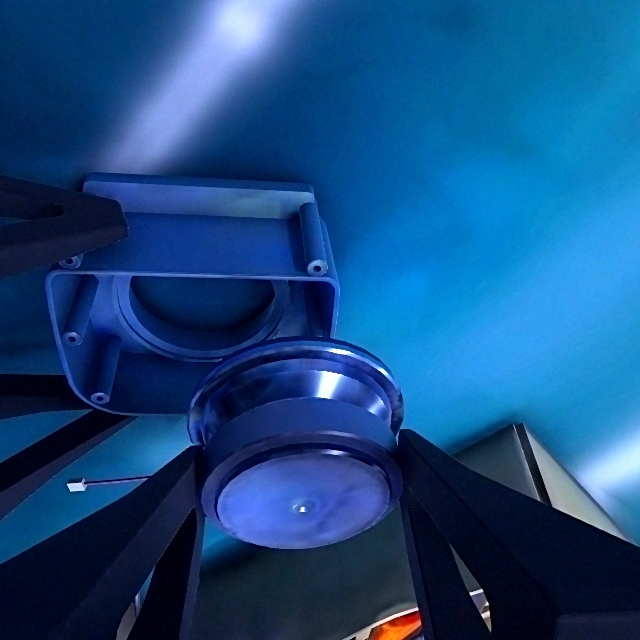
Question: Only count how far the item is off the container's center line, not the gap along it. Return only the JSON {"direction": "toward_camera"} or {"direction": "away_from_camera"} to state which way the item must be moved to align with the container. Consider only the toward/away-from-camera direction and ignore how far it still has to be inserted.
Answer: {"direction": "away_from_camera"}
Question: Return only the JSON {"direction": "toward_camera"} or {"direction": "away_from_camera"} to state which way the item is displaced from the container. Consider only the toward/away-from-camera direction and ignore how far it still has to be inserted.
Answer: {"direction": "toward_camera"}
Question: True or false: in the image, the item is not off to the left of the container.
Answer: True
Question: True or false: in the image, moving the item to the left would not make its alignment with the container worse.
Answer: True
